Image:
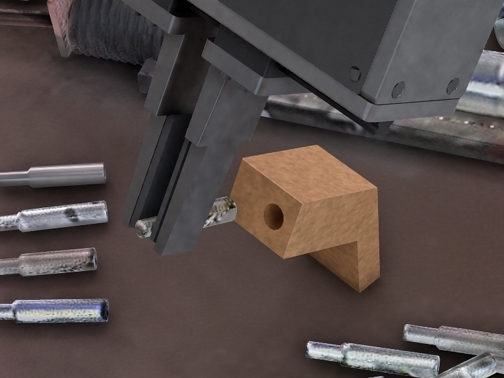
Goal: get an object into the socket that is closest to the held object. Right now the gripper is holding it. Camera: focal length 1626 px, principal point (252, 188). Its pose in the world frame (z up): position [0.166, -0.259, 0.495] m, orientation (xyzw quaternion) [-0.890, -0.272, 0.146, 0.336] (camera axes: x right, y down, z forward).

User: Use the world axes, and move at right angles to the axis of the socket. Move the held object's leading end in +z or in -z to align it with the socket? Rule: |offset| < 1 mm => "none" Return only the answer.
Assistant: -z

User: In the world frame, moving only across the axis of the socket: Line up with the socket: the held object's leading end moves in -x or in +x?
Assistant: +x

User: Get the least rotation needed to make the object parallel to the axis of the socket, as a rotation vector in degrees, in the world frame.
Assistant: [-1, 0, 0]

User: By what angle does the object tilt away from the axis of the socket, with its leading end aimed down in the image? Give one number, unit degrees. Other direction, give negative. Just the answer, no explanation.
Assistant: -1

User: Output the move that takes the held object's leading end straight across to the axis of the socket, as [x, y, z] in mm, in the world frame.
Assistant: [3.2, -3.0, -4.1]

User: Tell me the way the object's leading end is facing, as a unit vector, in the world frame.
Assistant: [0.18, 0.86, -0.47]
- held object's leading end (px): (228, 208)
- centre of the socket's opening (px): (273, 216)
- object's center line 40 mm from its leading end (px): (144, 228)
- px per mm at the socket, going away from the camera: 2.0
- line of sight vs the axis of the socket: 44°
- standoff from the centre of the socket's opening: 21.6 mm
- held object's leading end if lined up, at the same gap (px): (231, 225)
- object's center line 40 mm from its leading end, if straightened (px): (144, 226)
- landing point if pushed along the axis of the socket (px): (270, 200)
